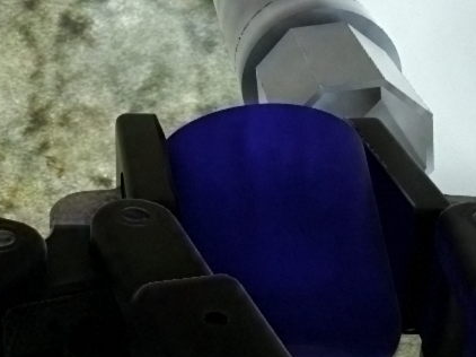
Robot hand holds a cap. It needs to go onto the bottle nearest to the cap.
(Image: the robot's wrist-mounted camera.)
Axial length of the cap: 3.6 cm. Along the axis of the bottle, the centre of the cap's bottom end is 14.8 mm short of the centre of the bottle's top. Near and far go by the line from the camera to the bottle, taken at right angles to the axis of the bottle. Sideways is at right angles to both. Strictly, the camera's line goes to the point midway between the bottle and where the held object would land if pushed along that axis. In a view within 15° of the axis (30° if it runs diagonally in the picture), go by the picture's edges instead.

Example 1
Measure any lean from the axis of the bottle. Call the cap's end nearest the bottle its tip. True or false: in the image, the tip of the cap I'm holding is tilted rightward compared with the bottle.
True

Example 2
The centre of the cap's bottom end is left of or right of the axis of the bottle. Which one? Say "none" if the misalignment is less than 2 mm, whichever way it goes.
Left

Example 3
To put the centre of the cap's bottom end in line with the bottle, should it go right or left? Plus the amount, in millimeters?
17 mm right

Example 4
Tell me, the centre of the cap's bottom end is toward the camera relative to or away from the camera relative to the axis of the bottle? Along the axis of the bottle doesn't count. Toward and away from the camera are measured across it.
Toward

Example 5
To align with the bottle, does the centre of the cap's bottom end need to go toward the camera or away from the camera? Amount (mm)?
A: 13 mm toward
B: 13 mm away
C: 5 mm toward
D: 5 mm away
B

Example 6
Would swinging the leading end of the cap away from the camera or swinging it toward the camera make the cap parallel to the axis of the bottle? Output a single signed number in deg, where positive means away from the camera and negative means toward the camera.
28

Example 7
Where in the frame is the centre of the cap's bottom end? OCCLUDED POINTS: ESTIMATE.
[257, 164]

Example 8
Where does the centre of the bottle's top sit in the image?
[356, 152]

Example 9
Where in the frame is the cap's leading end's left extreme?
[158, 185]

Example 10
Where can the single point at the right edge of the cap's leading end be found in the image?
[362, 142]

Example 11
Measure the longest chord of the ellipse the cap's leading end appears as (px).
211

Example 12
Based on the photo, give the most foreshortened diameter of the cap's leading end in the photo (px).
112

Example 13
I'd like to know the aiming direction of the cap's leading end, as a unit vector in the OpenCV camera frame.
[0.02, -0.76, 0.65]

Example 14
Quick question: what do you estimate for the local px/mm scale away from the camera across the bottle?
4.7

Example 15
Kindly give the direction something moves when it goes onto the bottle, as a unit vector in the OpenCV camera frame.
[0.06, -0.34, 0.94]

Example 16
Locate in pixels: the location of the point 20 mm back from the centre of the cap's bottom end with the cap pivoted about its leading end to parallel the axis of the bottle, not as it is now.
[276, 226]

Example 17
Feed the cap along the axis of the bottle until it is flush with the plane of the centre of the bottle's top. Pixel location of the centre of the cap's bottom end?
[245, 127]

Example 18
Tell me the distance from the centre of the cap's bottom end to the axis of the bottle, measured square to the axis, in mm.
22
